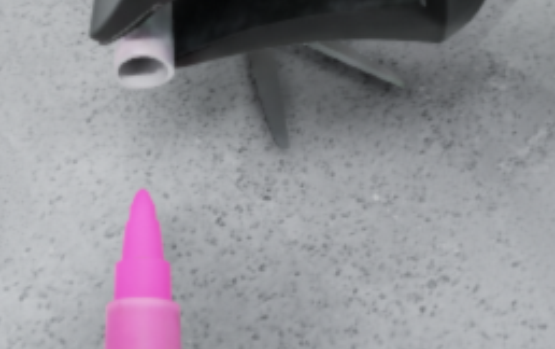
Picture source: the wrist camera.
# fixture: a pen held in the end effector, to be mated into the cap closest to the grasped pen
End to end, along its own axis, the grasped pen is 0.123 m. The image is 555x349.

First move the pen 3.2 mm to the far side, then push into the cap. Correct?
No. That move goes the wrong way. Move the pen 3.2 mm to the near side. Then guide it straight in.
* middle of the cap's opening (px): [143, 72]
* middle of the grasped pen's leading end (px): [142, 189]
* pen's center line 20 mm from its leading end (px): [142, 279]
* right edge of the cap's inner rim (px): [168, 72]
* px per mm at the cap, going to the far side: 2.4
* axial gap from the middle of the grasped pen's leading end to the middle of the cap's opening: 30.0 mm
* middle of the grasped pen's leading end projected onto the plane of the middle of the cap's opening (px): [141, 79]
